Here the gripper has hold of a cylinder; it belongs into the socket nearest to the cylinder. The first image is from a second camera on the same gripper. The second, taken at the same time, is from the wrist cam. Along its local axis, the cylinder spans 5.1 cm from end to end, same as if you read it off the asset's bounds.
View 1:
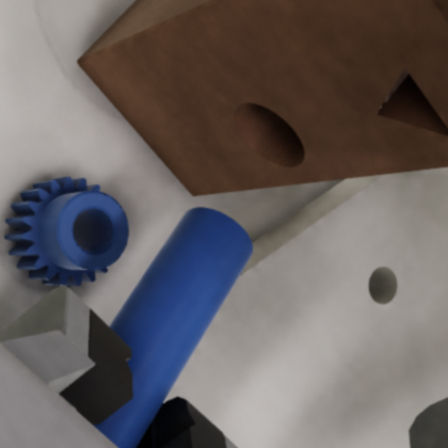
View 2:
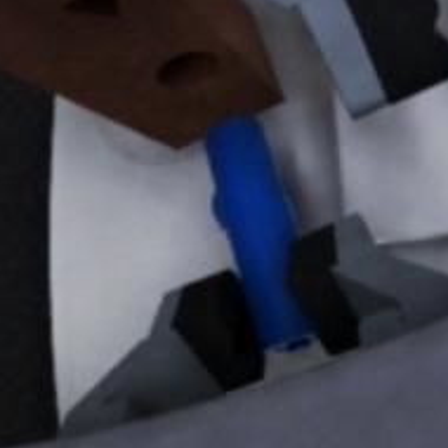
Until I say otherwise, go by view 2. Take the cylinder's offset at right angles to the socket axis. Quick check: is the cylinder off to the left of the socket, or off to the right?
It's off to the right.

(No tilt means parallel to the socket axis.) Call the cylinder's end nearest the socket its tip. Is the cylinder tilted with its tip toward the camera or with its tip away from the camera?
It's tilted 11° with its tip away from the camera.

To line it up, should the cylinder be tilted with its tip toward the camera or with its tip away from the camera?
Tilt it 11° with its tip toward the camera.

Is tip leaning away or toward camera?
away
